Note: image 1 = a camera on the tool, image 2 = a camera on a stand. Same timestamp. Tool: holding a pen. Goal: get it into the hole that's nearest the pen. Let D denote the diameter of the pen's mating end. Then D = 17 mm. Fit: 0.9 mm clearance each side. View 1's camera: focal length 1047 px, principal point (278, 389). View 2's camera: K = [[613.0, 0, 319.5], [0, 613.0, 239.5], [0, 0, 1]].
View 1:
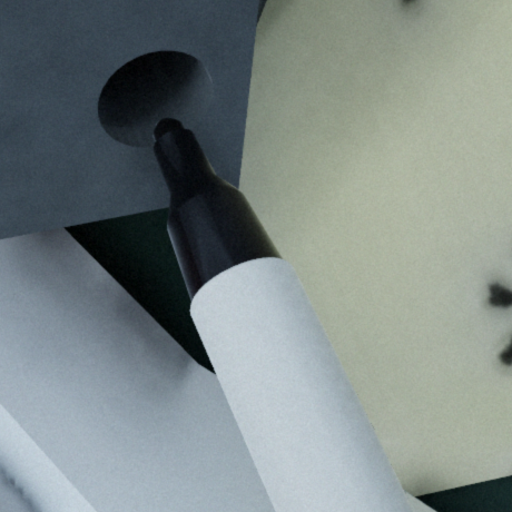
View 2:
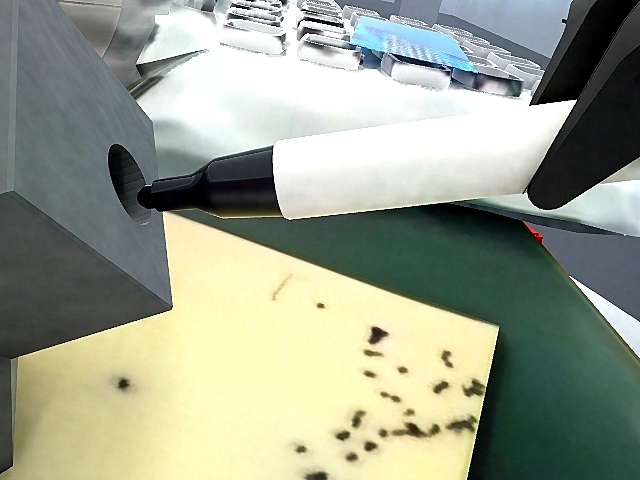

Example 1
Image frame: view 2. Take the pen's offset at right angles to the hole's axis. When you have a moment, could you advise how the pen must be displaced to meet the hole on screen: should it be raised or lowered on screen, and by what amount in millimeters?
Raised, 3.4 mm

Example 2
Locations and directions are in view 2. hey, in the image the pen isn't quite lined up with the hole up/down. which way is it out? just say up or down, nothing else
down

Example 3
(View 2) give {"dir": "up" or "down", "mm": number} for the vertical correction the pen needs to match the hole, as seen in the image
{"dir": "up", "mm": 3.4}

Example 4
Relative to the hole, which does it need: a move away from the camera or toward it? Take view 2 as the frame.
away

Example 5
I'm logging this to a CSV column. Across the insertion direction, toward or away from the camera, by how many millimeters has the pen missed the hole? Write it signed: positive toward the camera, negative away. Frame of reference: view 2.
1.4

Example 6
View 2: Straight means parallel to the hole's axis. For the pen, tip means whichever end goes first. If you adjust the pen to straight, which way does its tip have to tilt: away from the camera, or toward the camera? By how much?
Toward the camera, 2.9 degrees

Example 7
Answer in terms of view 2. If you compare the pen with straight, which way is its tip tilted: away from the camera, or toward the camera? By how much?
Away from the camera, 2.9 degrees

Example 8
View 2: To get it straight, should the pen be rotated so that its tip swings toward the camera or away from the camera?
Toward the camera

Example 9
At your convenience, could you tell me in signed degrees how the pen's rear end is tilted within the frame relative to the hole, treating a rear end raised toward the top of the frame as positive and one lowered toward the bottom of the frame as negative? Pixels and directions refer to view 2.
-10.4°

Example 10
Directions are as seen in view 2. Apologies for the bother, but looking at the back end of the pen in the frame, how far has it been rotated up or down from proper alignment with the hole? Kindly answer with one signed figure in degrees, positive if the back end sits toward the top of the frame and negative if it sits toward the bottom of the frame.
-10.4°
